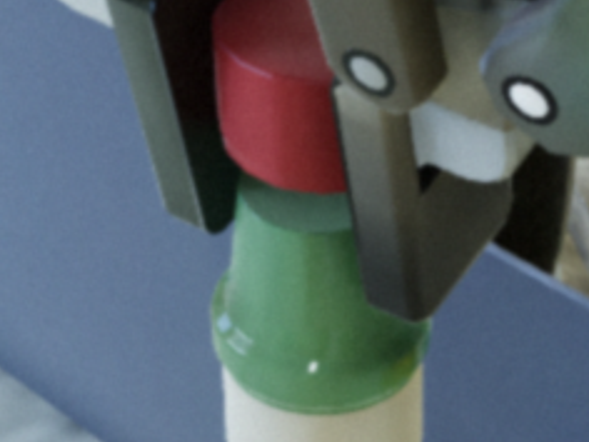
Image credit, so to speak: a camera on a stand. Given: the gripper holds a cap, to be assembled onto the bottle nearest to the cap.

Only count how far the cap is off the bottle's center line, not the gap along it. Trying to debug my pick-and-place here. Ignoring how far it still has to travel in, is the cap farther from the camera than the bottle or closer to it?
Farther

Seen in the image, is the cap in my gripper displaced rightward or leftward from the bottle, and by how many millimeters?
Rightward, 1 mm
